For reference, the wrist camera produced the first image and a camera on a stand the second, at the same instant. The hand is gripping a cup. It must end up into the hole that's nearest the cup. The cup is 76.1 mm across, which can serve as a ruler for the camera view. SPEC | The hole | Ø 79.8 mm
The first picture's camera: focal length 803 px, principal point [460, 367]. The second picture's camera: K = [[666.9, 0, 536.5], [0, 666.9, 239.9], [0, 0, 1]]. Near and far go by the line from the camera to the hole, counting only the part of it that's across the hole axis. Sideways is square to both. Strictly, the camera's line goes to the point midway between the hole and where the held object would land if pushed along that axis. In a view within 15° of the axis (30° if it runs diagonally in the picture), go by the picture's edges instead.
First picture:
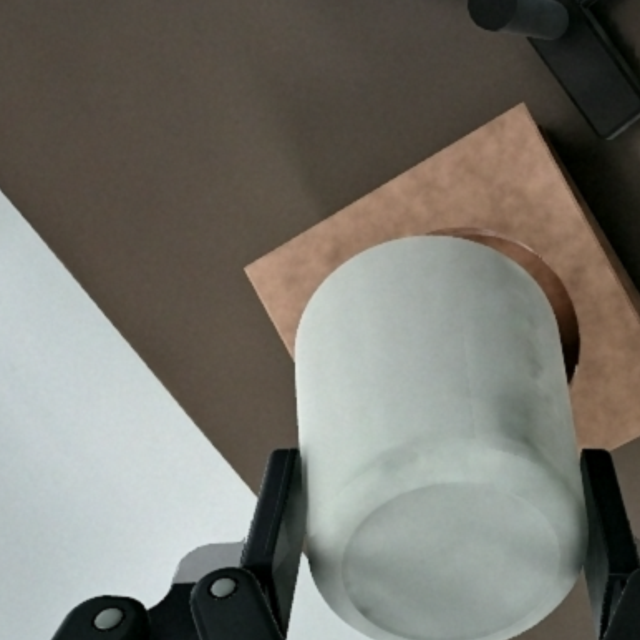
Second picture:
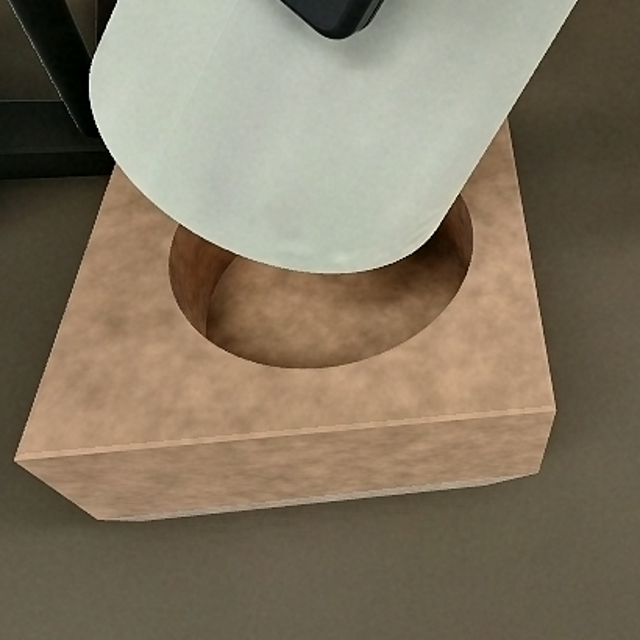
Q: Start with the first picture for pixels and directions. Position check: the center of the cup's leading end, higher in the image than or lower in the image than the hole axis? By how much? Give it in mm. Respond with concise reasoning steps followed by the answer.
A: Leading end at [429, 359], hole at [462, 345]
Gap along the axis ≈ 44.2 mm
Pushed straight in, it lands at [452, 349]
Its miss has a component of 4.5 px toward the bottom of the picture
Scale that way ≈ 2.93 px/mm
Offset = 4.5 / 2.93 = 1.5 mm
Answer: 1.5 mm lower

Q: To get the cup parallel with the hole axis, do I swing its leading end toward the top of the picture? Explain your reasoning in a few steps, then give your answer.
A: Leading end at [429, 359]
50 mm back along its center line: [440, 466]
If it were straight, that would be at [389, 375]
The difference has a component of 94.8 px toward the bottom of the picture
At about 4.3 px/mm, that's 94.8 / 4.3 = 22.0 mm
Its tail end leans asin(22.0 / 50) = 26° that way, so its leading end points toward the top of the picture
Answer: No

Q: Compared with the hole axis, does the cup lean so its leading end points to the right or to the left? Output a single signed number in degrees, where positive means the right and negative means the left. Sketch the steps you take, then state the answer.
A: Leading end at [429, 359]
50 mm back along its center line: [440, 466]
If it were straight, that would be at [389, 375]
The difference has a component of 45.4 px to the right
At about 4.25 px/mm, that's 45.4 / 4.25 = 10.7 mm
Its tail end leans asin(10.7 / 50) = 12° that way, so its leading end points to the left
Answer: -12
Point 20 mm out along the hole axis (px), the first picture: [453, 348]
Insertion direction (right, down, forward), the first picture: [0.14, -0.08, 0.99]
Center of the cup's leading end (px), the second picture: [295, 125]
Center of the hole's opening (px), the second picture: [327, 237]
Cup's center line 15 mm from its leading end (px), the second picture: [321, 78]
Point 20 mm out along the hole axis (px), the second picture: [315, 188]
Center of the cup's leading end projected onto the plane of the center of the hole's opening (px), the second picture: [325, 248]
